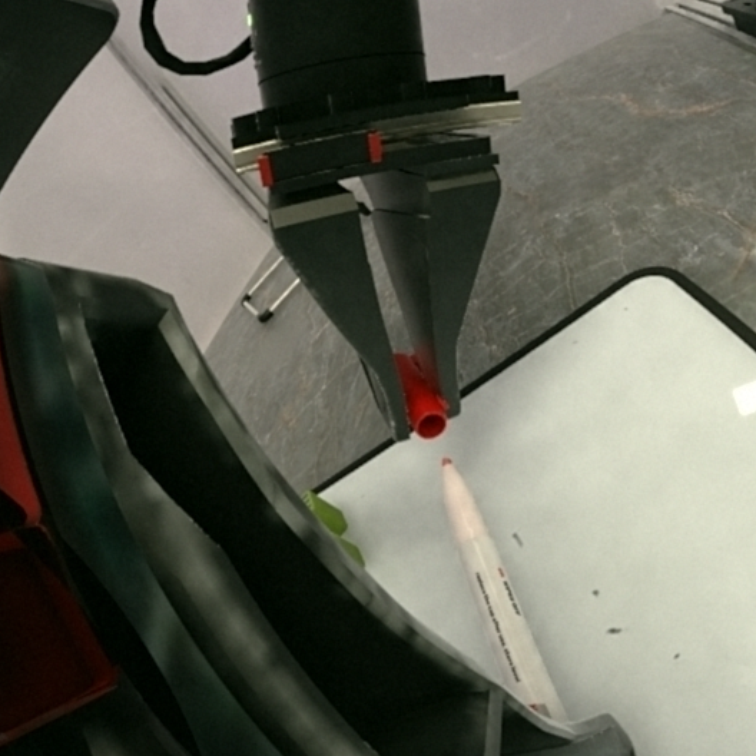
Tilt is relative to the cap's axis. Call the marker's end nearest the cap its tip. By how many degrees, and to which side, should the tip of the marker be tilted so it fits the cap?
8.2° to the left
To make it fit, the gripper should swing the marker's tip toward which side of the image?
Left
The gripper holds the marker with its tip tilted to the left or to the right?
The tip is tilted to the right.
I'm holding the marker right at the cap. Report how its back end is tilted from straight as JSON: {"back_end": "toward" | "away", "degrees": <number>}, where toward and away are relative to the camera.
{"back_end": "away", "degrees": 5.5}
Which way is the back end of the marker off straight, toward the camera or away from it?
Away from the camera, by 5.5°.
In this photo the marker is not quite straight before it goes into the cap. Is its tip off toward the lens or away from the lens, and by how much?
Toward the lens, 5.5°
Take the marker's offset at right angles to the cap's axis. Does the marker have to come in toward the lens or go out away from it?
in
